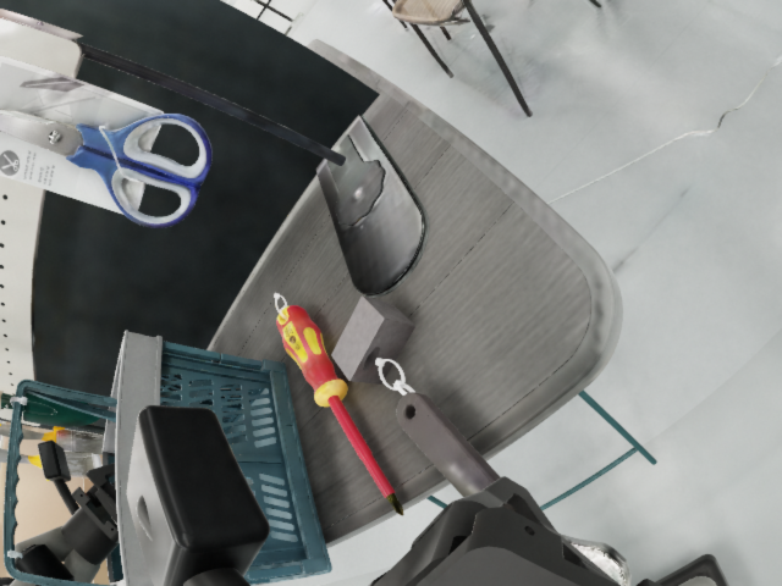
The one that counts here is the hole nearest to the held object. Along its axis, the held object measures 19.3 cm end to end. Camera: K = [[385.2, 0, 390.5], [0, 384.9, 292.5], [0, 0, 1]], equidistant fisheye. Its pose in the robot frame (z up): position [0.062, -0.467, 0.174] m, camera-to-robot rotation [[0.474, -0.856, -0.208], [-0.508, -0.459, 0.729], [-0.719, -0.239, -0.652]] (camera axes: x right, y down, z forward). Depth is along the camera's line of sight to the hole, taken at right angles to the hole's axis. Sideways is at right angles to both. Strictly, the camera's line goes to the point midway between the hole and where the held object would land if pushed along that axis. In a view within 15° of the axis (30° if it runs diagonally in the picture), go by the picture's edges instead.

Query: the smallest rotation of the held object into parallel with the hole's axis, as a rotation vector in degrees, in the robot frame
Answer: [0, 0, -1]

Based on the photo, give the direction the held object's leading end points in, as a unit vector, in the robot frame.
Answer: [-0.02, 1.00, 0.00]

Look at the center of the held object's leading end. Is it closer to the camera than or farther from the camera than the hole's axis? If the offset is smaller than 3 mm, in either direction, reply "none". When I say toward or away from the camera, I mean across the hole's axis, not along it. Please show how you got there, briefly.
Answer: Leading end at [377, 358], hole at [371, 359]
Gap along the axis ≈ 1.3 mm
Pushed straight in, it lands at [376, 357]
Its miss has a component of 2.0 px farther from the camera
Scale that way ≈ 1.07 px/mm
Offset = 2.0 / 1.07 = 1.9 mm
Answer: none

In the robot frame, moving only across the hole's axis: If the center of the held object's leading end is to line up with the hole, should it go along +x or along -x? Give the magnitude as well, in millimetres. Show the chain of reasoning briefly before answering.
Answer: Move right ≈ -2.8 mm, along [0.87, 0.00, -0.49]
Move farther from the camera ≈ -1.8 mm, along [-0.49, 0.00, -0.87]
x: -2.8 × 0.87 + -1.8 × -0.49 = -1.6 mm
Answer: -x, 1.6 mm

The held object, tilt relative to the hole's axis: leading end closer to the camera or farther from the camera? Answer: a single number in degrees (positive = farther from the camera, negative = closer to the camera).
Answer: 1

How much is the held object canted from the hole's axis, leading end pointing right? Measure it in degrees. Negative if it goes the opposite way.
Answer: -1

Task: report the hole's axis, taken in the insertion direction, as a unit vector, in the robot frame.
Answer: [0.00, 1.00, 0.00]
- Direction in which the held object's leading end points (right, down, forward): [-0.51, -0.44, 0.74]
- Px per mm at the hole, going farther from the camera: 1.1
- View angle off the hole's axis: 48 degrees
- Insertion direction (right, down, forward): [-0.51, -0.46, 0.73]
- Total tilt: 1 degree
